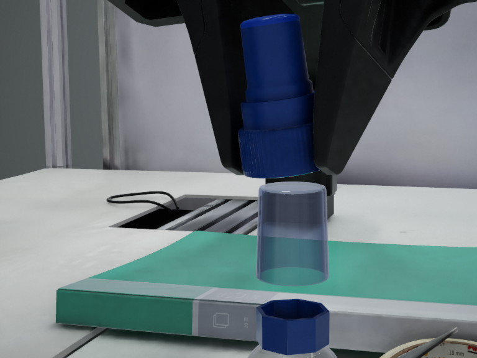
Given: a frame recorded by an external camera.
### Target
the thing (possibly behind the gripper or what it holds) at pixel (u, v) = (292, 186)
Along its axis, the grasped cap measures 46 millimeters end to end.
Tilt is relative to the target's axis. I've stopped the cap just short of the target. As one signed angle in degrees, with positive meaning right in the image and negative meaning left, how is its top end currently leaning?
-7°
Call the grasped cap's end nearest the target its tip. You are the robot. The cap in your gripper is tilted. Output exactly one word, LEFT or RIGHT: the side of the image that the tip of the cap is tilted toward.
RIGHT
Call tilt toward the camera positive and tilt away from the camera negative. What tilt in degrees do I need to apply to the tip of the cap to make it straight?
+3°
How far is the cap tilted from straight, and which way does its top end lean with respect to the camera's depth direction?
3 degrees, top end toward the camera
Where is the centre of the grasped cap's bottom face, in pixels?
(289, 168)
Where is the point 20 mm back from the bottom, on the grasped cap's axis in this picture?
(280, 103)
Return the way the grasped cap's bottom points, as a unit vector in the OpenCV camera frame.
[0.14, 0.97, 0.18]
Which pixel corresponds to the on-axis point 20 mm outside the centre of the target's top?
(292, 120)
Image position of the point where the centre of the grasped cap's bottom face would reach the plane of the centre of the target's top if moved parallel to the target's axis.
(289, 186)
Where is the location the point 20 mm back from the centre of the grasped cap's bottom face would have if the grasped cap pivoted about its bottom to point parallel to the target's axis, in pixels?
(289, 102)
